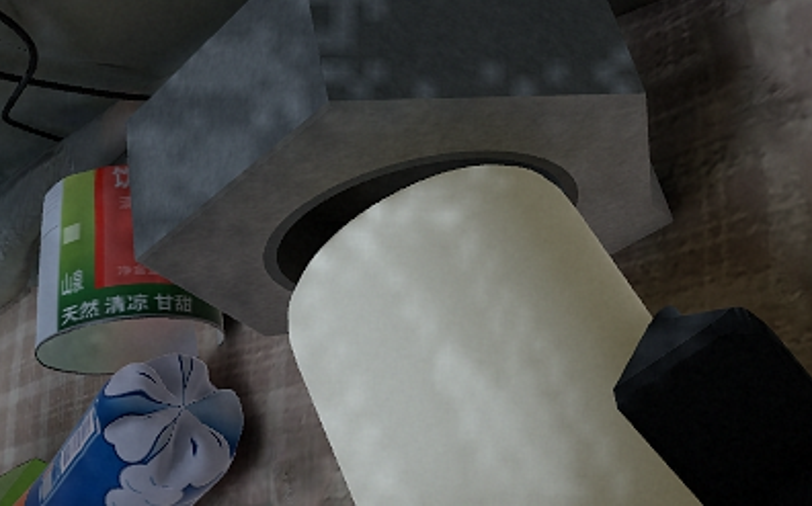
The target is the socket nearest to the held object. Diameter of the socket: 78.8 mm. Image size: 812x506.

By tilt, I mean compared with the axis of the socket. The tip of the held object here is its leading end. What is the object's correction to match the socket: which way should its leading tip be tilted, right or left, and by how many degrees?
Right, 14 degrees
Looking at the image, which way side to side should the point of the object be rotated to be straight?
Right
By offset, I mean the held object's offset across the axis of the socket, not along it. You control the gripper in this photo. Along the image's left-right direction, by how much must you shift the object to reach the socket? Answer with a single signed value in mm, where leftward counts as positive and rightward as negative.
-2.0 mm
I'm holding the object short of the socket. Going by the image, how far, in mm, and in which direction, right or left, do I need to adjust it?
2.0 mm, right
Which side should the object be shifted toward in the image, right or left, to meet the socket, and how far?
Right, 2.0 mm
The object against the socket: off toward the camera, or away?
toward the camera
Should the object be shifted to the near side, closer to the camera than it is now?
No
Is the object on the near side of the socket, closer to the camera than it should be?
Yes
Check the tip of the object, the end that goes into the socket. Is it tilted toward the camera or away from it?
Away from it
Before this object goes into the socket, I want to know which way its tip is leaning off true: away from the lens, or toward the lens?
Away from the lens
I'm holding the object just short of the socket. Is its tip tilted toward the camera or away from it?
Away from the camera.
